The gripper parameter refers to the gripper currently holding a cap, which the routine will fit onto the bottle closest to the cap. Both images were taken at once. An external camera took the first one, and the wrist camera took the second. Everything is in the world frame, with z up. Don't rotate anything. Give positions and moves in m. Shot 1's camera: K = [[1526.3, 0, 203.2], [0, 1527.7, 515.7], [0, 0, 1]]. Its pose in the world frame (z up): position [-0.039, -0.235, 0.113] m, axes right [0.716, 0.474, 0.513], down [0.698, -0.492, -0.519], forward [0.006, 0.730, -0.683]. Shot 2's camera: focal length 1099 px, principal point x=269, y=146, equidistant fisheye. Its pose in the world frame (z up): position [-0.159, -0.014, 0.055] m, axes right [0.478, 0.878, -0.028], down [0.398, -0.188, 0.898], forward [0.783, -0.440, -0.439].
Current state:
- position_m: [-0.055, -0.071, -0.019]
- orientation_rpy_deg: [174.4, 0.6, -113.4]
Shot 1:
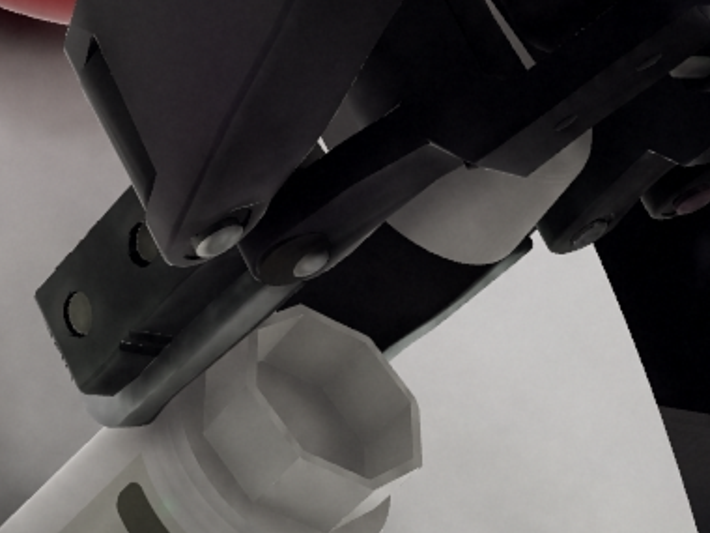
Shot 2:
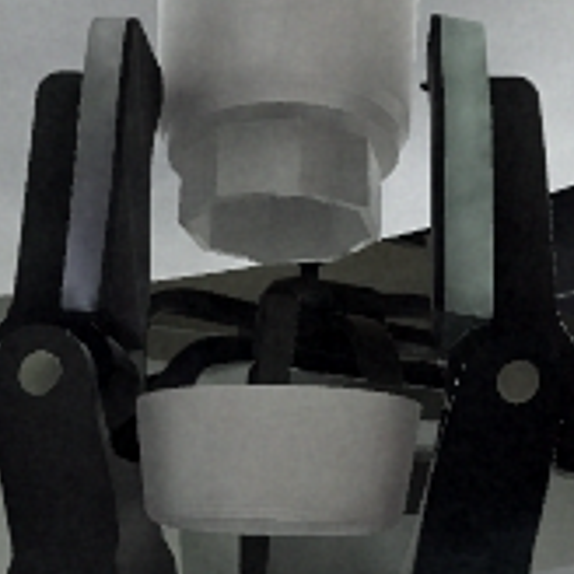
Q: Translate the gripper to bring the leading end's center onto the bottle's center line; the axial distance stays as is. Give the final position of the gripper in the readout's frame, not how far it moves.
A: [-0.041, -0.079, -0.019]
